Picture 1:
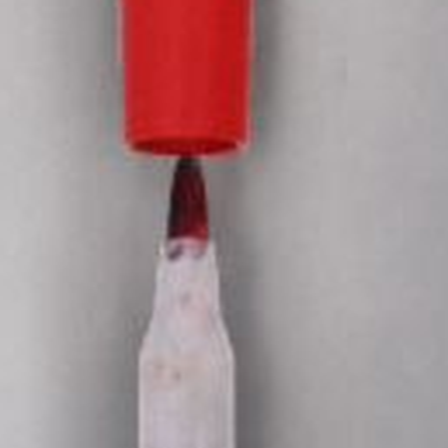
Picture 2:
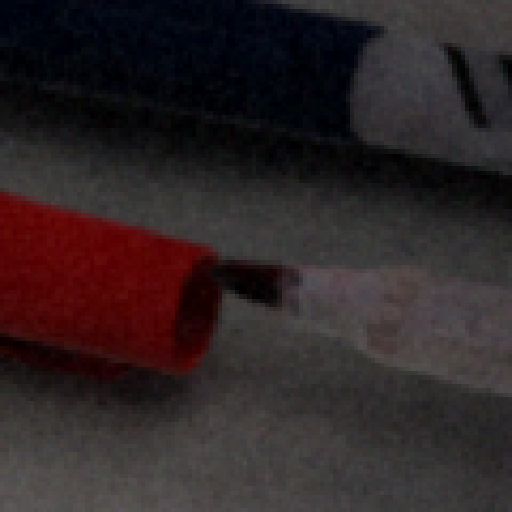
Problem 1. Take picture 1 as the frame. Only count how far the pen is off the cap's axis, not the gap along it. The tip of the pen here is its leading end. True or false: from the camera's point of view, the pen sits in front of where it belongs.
True
